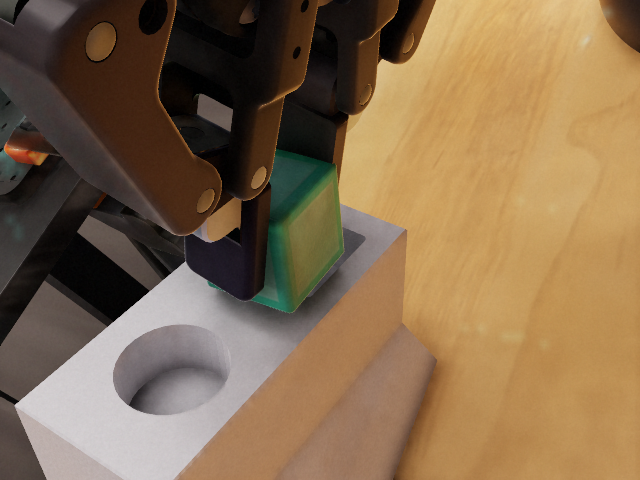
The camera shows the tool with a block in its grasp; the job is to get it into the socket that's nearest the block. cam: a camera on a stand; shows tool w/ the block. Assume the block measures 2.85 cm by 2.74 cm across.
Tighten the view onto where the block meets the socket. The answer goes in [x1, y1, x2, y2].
[110, 160, 430, 480]
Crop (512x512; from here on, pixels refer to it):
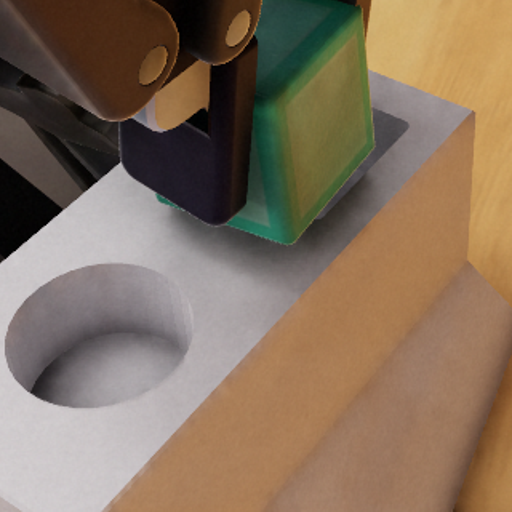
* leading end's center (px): [267, 174]
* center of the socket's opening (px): [299, 141]
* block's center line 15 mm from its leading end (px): [256, 103]
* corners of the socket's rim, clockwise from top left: [183, 159], [284, 71], [413, 123], [317, 222]
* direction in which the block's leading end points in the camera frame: [0.09, 0.79, 0.60]
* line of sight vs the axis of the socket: 49.0°
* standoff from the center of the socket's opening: 3 mm
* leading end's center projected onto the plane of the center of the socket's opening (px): [269, 189]
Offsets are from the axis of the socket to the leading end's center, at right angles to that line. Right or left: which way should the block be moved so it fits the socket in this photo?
right
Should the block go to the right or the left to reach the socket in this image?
The right
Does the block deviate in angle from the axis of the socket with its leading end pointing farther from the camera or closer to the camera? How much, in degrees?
closer, 3.3°
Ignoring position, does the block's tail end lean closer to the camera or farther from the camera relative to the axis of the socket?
farther
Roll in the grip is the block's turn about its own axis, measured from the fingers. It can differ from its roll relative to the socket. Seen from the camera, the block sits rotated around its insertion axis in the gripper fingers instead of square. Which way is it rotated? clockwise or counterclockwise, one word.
counterclockwise
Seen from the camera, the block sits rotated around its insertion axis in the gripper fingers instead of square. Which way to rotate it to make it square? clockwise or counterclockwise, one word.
clockwise
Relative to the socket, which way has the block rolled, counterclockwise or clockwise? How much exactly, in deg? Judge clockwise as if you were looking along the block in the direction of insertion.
counterclockwise, 4.4°
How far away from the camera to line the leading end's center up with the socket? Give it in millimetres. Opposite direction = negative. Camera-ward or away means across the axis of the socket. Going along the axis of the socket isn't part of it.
12
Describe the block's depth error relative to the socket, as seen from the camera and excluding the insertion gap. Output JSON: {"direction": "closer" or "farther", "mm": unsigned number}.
{"direction": "closer", "mm": 12}
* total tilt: 4.8°
